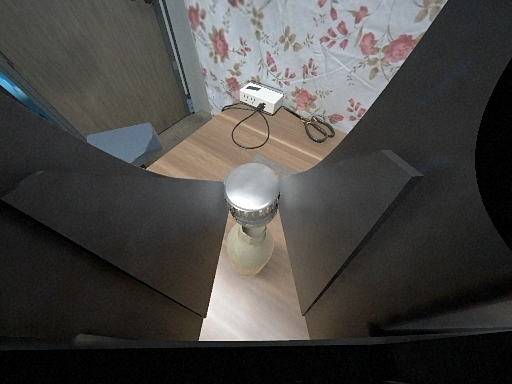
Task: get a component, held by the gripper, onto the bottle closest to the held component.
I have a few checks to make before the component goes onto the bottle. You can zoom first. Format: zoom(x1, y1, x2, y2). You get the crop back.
zoom(200, 180, 330, 310)
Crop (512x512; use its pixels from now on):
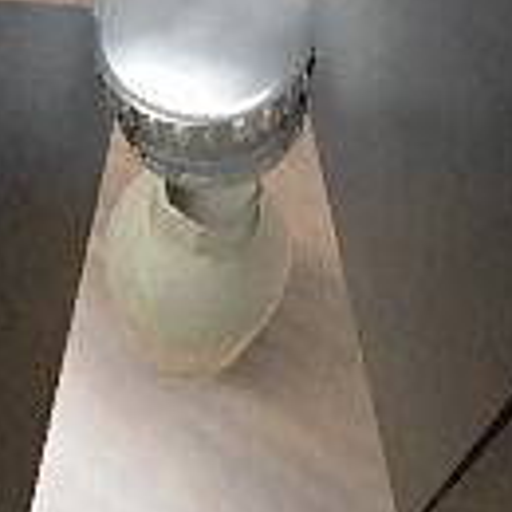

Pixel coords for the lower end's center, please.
(213, 103)

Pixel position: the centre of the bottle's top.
(209, 178)

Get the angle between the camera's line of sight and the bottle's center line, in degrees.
21

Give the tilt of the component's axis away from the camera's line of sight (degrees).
25

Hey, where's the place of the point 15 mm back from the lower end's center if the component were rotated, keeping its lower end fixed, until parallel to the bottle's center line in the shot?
(219, 60)

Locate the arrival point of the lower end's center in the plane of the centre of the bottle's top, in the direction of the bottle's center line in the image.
(200, 200)

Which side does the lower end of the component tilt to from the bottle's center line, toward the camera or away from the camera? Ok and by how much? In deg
3 deg away

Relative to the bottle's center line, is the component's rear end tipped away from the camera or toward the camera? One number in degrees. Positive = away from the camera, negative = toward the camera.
-3

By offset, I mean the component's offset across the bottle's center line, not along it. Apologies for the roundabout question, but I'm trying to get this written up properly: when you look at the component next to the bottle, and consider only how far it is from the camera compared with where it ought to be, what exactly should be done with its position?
Move it farther from the camera

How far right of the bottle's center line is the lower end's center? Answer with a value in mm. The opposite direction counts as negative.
-1.4

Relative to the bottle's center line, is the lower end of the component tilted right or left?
Right
